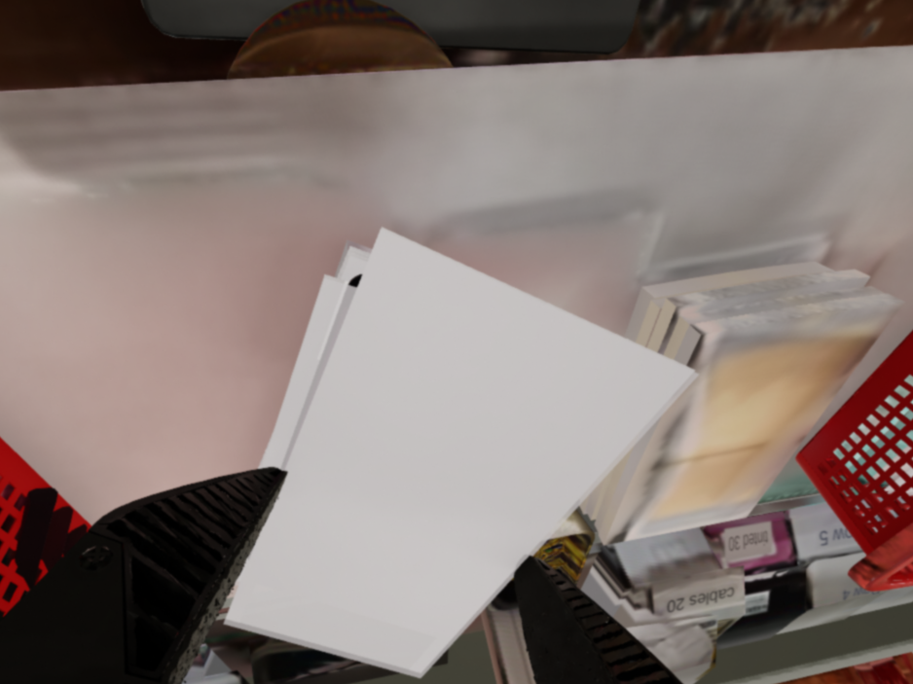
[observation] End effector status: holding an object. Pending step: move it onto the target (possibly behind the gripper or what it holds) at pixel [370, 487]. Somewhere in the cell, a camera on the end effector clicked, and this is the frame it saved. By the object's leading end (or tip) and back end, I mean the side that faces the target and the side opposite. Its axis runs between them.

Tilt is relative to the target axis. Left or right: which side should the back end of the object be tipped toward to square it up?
Right
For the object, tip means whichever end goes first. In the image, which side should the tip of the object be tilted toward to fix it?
Left
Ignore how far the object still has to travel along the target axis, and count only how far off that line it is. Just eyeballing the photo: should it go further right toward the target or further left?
It should go further left.
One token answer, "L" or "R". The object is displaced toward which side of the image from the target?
R
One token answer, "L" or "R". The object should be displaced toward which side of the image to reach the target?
L
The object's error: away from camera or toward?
Toward the camera.
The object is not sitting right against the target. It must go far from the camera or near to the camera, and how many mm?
Far from the camera, by 18.9 mm.
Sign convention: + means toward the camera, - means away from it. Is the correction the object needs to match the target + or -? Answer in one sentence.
The correction is -.
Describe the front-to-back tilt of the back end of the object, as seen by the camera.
Leaning toward the camera
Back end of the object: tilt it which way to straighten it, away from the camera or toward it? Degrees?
Away from the camera, 9°
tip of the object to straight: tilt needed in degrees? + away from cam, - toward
-9°
